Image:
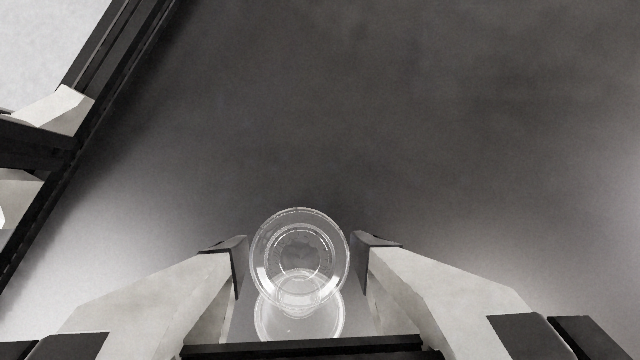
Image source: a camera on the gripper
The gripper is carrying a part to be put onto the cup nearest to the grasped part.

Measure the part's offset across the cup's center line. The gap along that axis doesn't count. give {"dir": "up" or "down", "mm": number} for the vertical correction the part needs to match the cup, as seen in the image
{"dir": "down", "mm": 27.9}
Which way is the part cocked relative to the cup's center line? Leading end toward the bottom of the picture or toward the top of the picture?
Down
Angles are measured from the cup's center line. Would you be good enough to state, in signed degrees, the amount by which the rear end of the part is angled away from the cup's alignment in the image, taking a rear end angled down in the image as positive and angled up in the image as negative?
-8°
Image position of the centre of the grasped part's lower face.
[299, 258]
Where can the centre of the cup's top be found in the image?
[300, 315]
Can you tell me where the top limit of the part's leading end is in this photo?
[299, 207]
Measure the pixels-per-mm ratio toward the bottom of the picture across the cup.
2.1
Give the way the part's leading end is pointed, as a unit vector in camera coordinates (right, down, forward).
[-0.06, 0.18, 0.98]
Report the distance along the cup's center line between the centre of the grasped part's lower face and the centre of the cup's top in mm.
4.5 mm
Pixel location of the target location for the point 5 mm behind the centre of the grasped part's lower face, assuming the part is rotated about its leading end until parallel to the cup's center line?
[300, 260]
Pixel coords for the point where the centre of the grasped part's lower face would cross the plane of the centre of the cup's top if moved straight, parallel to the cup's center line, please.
[299, 256]
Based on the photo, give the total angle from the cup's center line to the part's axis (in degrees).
8°
